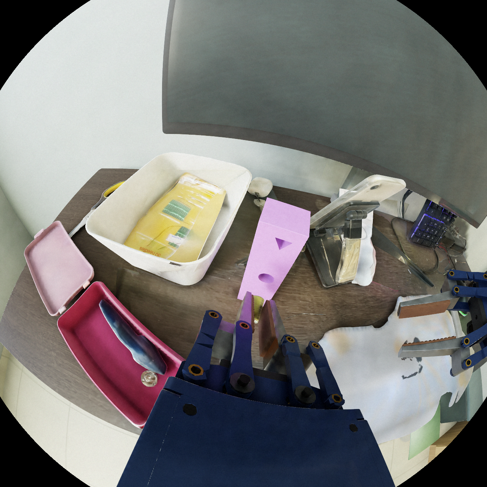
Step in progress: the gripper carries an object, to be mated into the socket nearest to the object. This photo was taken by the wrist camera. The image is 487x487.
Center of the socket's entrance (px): [266, 278]
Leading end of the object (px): [257, 297]
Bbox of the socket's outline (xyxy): [258, 273, 274, 283]
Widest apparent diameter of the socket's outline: 16 px
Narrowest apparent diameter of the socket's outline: 9 px
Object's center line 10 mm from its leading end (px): [254, 307]
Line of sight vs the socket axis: 58°
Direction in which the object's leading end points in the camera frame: [0.28, -0.79, 0.55]
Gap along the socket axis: 23.0 mm
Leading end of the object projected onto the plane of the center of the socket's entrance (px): [263, 277]
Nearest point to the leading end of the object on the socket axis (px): [260, 298]
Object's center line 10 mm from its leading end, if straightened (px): [255, 307]
